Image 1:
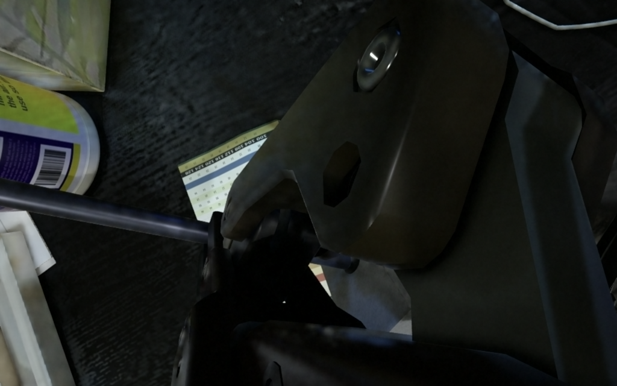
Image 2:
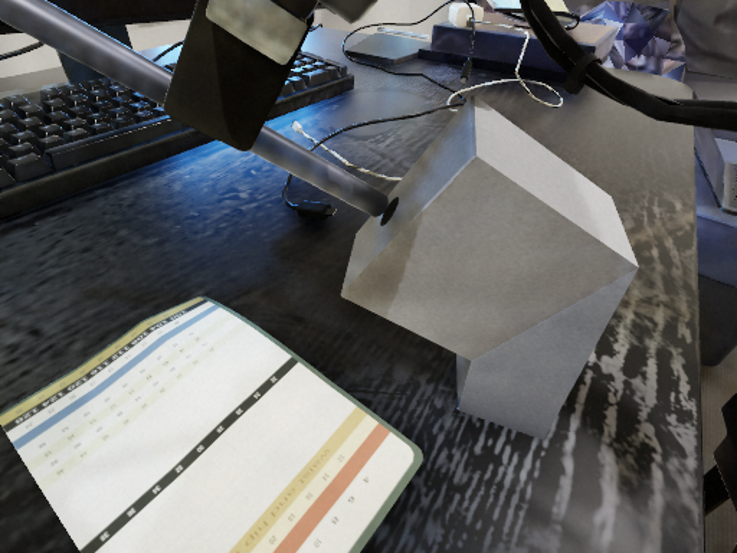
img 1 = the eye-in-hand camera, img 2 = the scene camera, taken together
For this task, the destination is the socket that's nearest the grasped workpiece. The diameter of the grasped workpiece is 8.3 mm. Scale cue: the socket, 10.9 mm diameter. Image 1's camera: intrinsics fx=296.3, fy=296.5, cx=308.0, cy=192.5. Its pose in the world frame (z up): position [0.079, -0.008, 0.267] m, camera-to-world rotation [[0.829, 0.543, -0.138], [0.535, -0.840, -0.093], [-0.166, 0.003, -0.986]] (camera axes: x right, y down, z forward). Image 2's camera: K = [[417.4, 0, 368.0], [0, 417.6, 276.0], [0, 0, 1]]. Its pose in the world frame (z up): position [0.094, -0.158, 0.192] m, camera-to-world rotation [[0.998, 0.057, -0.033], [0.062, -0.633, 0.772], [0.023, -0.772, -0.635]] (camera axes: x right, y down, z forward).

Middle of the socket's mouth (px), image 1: (351, 263)
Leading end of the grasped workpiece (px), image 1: (347, 261)
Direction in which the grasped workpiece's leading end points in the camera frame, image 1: [0.87, 0.26, 0.42]
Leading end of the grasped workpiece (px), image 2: (381, 206)
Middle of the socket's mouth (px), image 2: (389, 211)
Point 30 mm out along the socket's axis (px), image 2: (308, 163)
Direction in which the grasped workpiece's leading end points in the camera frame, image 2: [0.80, 0.35, 0.49]
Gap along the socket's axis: 3.1 mm
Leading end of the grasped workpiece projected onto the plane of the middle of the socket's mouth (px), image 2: (389, 211)
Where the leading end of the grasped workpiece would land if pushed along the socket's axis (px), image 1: (351, 263)

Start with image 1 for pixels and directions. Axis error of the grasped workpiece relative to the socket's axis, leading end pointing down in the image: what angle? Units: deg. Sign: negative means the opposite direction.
-13

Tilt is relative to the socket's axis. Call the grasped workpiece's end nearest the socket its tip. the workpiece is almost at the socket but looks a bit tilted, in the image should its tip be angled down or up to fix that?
its tip should be angled down.

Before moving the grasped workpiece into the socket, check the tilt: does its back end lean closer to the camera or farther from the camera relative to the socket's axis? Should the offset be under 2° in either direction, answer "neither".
neither

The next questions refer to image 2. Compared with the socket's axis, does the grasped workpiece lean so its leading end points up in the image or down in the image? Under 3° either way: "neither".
neither

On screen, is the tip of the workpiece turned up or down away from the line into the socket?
up
